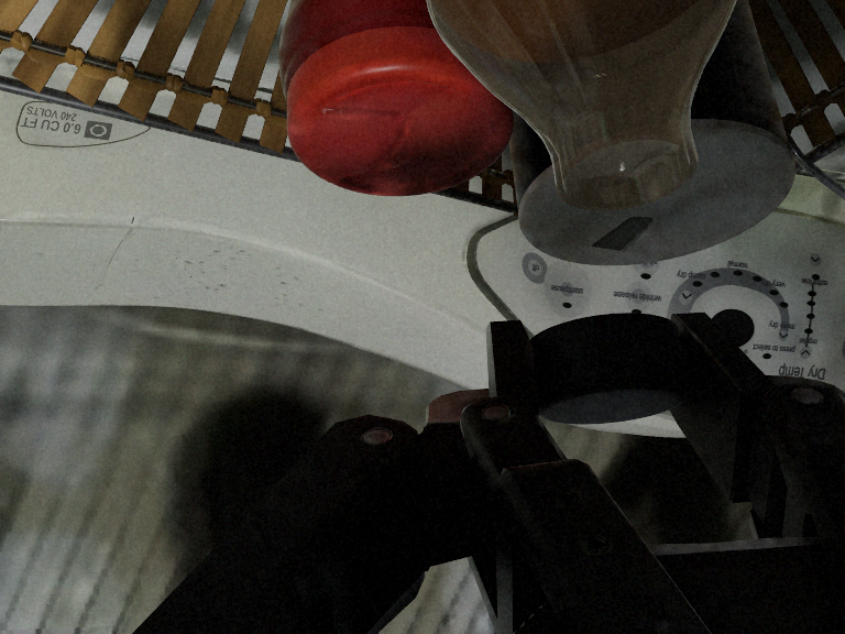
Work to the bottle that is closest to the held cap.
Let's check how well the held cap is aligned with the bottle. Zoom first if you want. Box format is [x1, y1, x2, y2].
[420, 60, 800, 440]
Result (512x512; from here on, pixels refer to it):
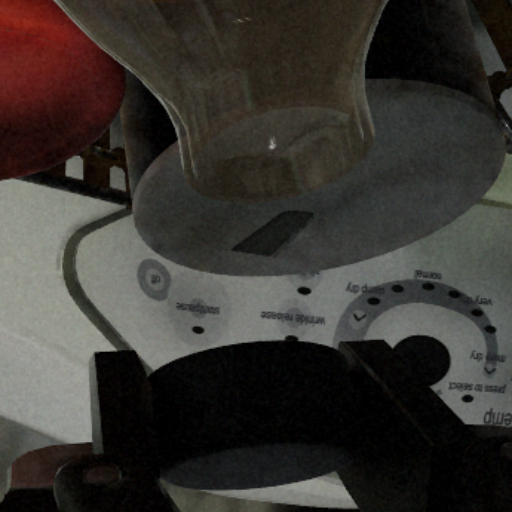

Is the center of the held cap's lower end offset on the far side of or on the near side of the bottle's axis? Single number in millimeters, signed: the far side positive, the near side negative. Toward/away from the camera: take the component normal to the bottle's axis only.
17.8

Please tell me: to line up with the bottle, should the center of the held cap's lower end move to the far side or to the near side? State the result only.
near side

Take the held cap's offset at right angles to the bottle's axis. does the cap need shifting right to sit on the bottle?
yes

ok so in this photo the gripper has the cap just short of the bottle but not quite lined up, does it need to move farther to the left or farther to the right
farther to the right

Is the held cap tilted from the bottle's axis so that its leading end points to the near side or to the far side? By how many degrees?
near side, 1°

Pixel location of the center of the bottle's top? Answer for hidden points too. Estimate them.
(277,156)

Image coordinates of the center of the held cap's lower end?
(242,376)

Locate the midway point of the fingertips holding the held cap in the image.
(234,396)

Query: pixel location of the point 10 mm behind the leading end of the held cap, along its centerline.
(251,441)

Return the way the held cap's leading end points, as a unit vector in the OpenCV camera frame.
[-0.05, -0.93, 0.36]

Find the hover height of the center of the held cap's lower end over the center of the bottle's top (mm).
25.1 mm

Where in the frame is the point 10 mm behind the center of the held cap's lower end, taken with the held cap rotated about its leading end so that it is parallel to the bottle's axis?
(252,441)

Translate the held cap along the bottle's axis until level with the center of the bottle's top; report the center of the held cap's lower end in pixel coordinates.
(221,226)
